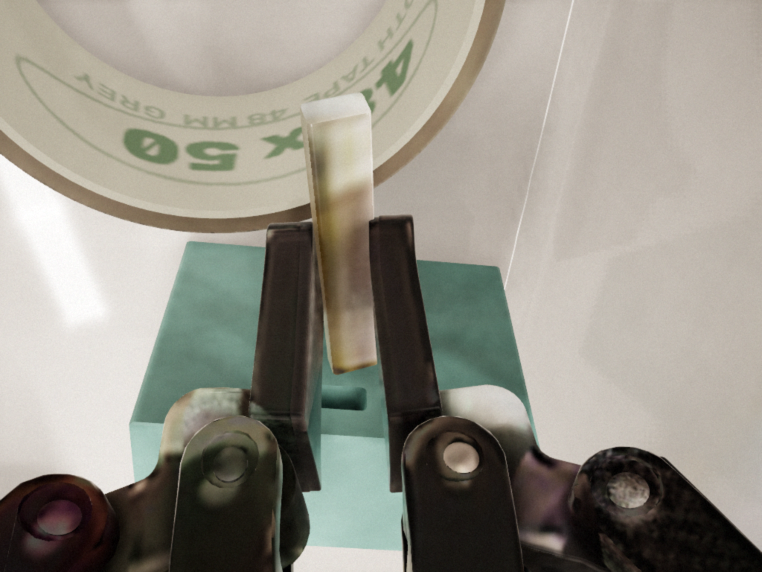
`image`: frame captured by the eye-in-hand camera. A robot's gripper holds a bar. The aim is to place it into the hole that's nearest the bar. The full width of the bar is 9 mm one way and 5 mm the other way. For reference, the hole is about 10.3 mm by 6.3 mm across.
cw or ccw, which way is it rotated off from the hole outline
ccw
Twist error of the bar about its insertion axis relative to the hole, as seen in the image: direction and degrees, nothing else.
counterclockwise 16.8°
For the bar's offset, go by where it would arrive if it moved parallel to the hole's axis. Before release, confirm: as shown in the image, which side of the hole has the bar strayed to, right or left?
Right
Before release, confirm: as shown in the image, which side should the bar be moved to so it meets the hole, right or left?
Left
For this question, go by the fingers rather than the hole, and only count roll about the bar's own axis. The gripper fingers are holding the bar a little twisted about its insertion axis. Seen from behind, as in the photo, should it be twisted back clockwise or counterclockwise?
Clockwise
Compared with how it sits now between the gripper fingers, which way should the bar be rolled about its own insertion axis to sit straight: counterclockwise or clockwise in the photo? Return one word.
clockwise
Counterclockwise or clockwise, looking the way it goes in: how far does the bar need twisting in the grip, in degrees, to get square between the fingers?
clockwise, 14.7 degrees
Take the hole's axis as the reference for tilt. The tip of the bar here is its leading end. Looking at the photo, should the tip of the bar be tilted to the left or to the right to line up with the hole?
To the left.
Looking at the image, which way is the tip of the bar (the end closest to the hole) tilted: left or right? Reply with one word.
right
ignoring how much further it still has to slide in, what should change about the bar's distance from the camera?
make it closer
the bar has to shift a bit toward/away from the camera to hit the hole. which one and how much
toward, 3.3 mm
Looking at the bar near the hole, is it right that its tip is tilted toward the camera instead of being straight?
No
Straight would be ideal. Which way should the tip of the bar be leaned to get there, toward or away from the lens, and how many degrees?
Toward the lens, 14.4°
